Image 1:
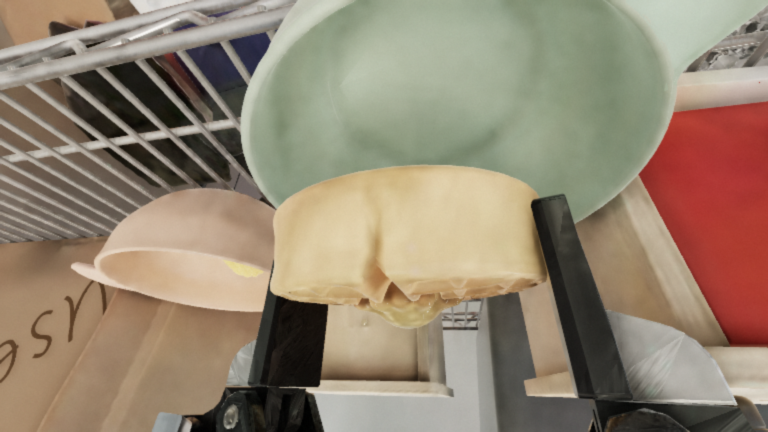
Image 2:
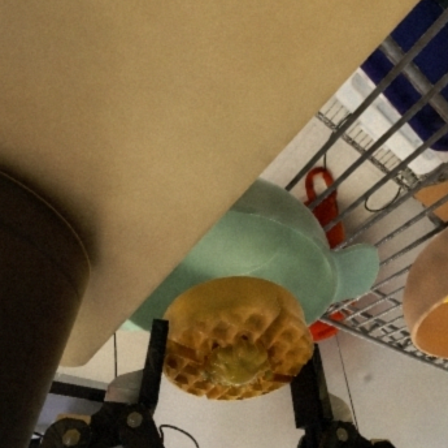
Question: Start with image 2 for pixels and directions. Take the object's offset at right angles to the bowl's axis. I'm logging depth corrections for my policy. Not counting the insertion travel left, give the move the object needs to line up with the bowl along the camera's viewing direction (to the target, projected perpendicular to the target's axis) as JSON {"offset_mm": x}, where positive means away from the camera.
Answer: {"offset_mm": -7.5}
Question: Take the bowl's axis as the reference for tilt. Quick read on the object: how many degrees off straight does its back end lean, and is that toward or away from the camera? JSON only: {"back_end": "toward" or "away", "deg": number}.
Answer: {"back_end": "toward", "deg": 12}
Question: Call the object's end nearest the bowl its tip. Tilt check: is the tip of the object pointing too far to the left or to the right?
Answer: left
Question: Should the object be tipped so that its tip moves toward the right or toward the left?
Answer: Its tip should move toward the right.
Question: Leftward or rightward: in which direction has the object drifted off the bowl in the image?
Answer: Rightward
